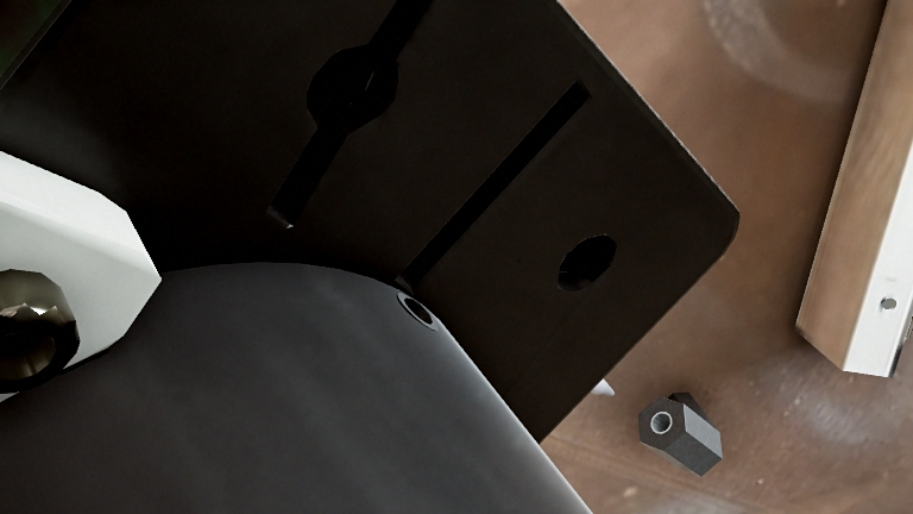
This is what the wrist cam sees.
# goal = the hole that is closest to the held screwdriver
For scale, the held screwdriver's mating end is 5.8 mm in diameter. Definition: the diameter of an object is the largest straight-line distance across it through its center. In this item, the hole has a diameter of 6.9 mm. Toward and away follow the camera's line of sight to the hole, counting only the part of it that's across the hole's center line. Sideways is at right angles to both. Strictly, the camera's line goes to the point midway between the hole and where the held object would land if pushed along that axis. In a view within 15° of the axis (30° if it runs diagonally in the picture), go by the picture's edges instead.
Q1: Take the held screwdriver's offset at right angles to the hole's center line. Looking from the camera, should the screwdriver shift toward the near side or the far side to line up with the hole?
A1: Near side
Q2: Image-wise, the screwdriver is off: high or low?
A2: Low
